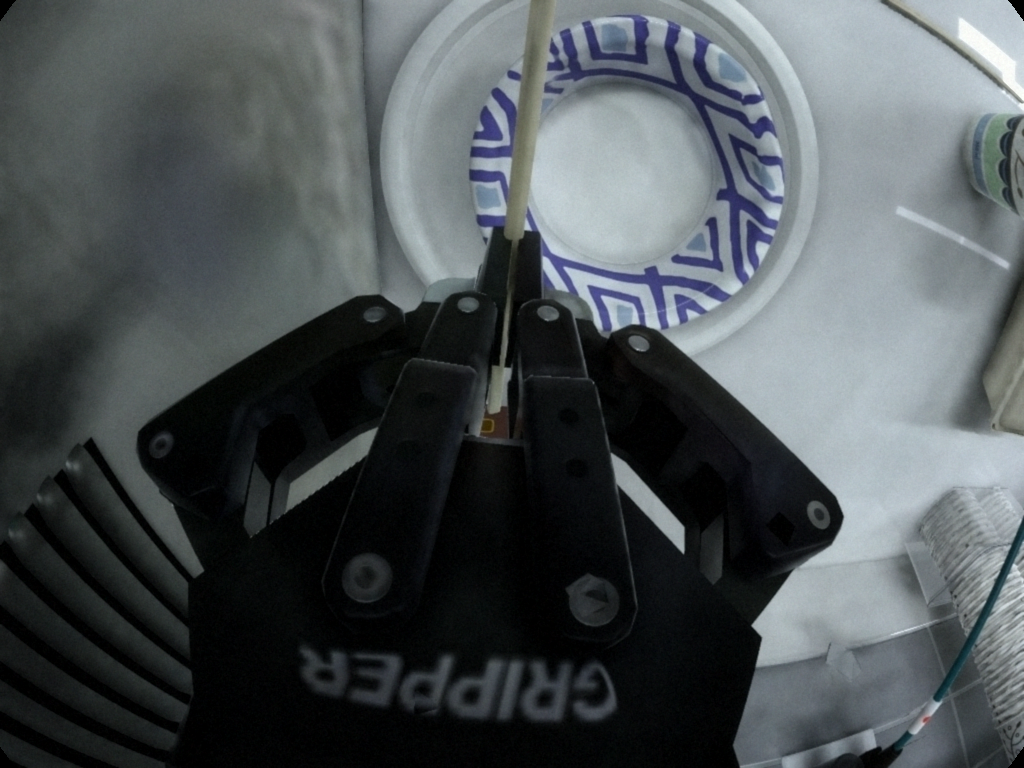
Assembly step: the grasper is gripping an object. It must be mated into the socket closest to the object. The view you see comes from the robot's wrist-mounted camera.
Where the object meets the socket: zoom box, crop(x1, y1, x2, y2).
crop(430, 370, 530, 470)
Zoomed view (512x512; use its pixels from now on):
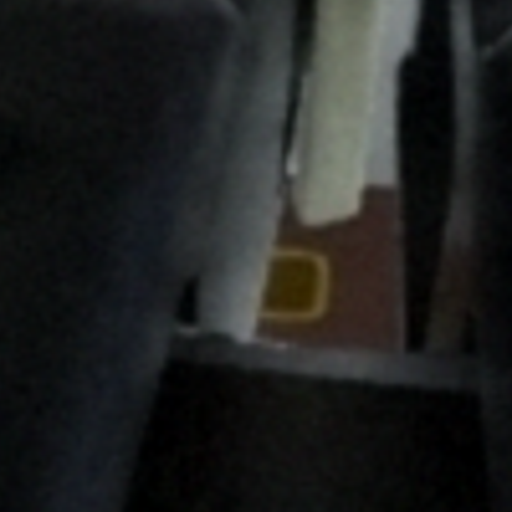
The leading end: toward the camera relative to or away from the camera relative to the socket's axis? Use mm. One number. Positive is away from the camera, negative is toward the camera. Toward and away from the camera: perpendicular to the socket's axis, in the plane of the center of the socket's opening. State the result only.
3
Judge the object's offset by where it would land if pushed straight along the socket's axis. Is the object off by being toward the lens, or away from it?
Away from the lens, 3 mm.
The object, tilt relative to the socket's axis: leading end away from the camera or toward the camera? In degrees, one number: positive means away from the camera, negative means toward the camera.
-1
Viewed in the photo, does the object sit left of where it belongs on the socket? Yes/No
No
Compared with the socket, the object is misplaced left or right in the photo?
Right
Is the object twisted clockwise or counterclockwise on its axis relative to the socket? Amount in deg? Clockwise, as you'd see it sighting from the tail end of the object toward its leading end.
20 deg counterclockwise
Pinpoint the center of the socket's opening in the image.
(280, 283)
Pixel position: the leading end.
(325, 202)
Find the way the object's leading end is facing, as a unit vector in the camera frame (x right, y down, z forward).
[-0.08, 0.45, 0.89]
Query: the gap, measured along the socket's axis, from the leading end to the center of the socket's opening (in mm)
16
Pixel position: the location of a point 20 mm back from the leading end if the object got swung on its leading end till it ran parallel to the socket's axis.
(337, 118)
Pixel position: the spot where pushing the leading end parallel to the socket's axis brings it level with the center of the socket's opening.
(317, 259)
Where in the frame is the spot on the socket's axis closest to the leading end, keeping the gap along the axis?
(285, 228)
